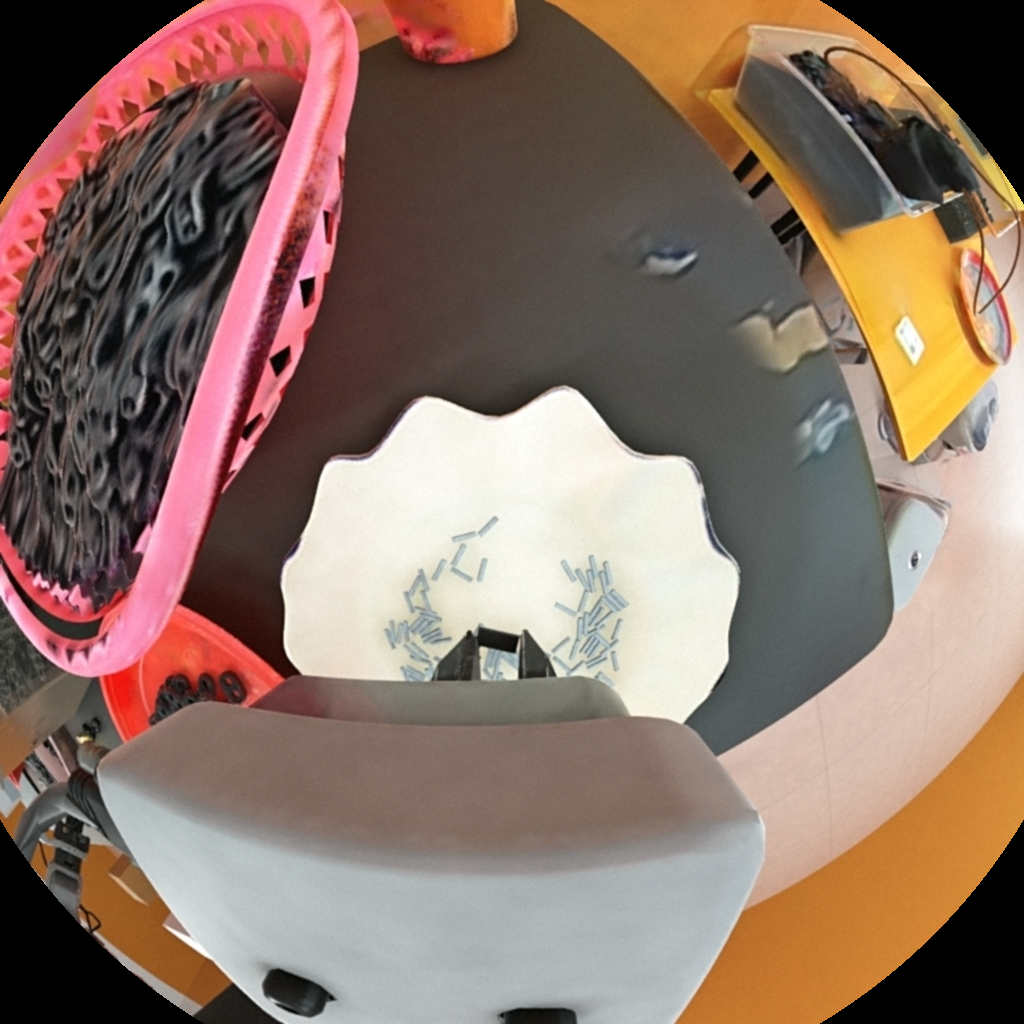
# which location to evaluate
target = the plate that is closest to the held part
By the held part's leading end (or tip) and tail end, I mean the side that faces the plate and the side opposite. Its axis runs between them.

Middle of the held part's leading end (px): (497, 638)
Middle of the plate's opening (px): (504, 647)
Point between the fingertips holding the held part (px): (497, 636)
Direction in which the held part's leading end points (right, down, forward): [0.02, -0.05, 1.00]
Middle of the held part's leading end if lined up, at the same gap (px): (502, 664)
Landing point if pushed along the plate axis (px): (500, 622)
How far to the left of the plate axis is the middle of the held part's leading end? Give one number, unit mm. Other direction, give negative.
2.9
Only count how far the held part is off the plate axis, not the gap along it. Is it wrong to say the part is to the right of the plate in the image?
Yes
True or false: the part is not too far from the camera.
True
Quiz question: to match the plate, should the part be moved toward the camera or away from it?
Away from it
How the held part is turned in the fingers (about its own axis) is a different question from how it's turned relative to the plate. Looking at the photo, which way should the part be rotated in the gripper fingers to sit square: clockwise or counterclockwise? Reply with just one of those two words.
counterclockwise
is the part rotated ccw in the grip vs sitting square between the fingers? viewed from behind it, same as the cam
no
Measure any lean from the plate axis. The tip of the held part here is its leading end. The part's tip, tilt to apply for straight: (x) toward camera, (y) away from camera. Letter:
x
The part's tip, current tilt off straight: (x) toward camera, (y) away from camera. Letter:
y
